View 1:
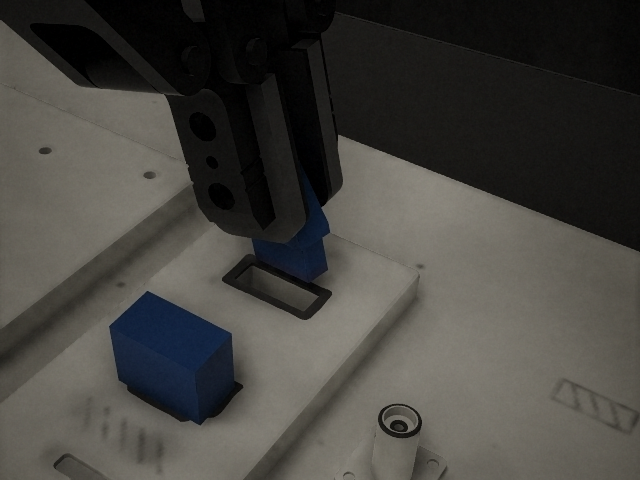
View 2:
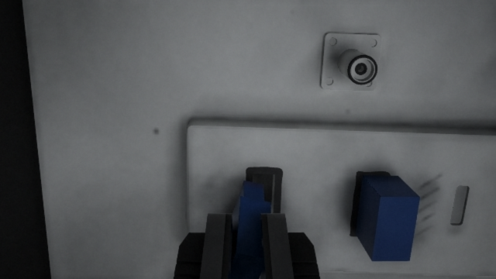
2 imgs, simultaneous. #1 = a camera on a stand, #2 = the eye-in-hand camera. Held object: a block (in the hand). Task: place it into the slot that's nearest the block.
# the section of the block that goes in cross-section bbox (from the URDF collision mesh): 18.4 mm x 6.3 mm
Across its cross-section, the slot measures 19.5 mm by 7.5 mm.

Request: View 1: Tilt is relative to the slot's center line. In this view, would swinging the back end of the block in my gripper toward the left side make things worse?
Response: Yes

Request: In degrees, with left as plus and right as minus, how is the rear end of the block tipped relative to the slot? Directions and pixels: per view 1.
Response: +12°

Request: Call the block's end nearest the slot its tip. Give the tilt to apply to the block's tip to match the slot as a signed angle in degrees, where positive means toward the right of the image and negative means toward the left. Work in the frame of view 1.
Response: -12°

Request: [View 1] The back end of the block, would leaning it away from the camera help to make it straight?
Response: No

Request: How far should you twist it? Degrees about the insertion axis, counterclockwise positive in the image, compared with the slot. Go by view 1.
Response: +13

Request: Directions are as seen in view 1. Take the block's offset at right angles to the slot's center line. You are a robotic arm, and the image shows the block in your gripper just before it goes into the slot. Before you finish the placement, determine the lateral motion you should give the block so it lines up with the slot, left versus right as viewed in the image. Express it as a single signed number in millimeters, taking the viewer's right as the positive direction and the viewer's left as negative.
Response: -3 mm

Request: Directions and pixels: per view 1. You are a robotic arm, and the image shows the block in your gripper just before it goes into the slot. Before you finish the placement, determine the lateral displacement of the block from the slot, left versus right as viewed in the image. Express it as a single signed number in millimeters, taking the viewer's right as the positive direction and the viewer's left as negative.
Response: +3 mm

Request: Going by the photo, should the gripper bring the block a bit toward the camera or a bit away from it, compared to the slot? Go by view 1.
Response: A bit toward the camera, 5 mm.
